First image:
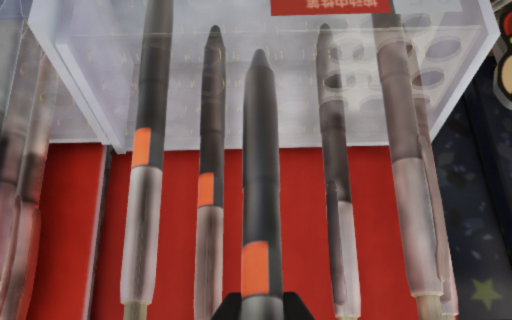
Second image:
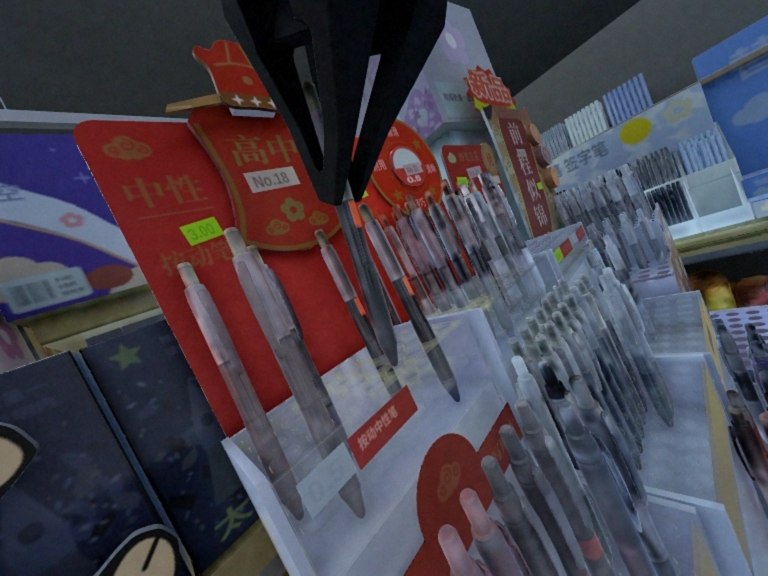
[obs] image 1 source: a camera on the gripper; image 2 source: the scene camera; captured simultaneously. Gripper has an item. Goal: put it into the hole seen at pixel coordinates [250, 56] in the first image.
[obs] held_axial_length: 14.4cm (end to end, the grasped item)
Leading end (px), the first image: (259, 51)
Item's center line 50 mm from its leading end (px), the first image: (260, 166)
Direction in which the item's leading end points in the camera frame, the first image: [0.00, -0.79, 0.61]
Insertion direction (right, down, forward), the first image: [-0.02, -0.88, 0.47]
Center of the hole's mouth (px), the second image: (394, 366)
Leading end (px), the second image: (395, 365)
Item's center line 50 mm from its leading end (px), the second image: (368, 279)
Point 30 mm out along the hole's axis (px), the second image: (373, 319)
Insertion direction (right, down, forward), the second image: [0.41, 0.91, 0.07]
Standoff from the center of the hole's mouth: 3 mm
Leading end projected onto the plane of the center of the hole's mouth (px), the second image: (397, 369)
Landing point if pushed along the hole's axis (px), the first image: (259, 45)
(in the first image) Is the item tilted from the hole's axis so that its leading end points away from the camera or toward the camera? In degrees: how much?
Away, 10°
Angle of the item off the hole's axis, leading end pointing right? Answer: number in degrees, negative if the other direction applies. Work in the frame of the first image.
1
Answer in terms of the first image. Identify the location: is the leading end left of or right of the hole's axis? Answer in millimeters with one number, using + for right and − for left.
3
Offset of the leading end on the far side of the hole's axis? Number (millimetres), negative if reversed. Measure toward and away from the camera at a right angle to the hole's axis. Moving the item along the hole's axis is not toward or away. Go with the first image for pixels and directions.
-5
